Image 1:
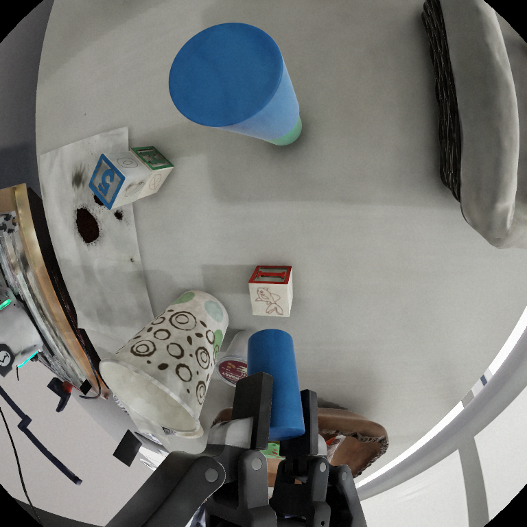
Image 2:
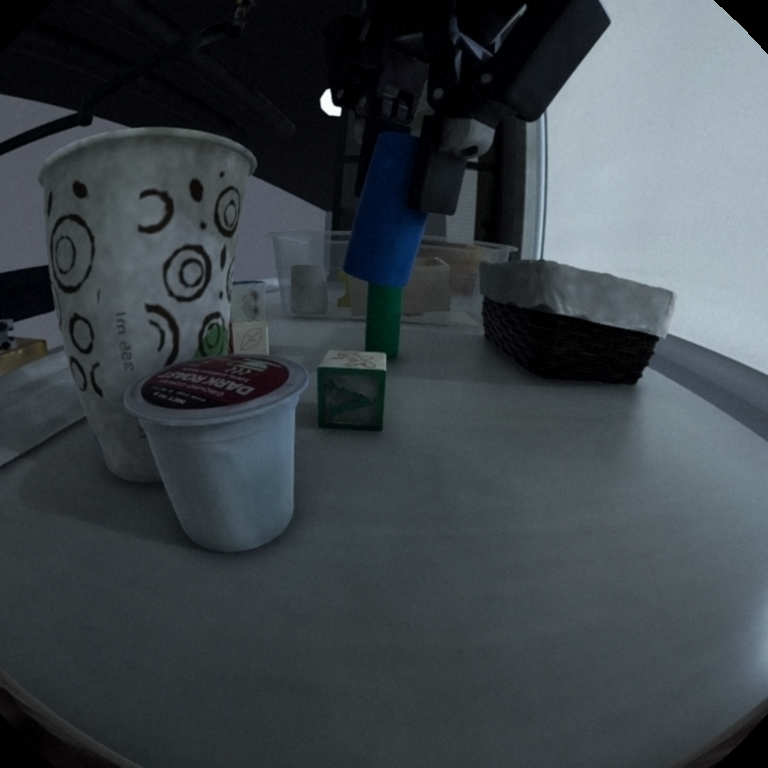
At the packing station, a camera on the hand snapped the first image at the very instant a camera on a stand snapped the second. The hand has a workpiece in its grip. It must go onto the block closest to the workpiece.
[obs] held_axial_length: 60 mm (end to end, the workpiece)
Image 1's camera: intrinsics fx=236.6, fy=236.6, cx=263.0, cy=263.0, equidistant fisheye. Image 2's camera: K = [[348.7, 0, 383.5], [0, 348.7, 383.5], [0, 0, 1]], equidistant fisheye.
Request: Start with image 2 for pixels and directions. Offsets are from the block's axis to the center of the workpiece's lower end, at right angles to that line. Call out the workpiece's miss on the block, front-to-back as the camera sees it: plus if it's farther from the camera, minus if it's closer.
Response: -6.2 mm
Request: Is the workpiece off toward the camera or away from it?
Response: toward
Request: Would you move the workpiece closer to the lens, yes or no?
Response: No
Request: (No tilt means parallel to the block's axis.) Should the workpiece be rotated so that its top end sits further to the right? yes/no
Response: no
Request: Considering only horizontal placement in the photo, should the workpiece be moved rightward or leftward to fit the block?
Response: It should be moved leftward.
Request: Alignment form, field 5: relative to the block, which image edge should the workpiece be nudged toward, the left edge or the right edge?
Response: Left edge
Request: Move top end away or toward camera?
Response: away
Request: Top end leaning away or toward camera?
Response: toward
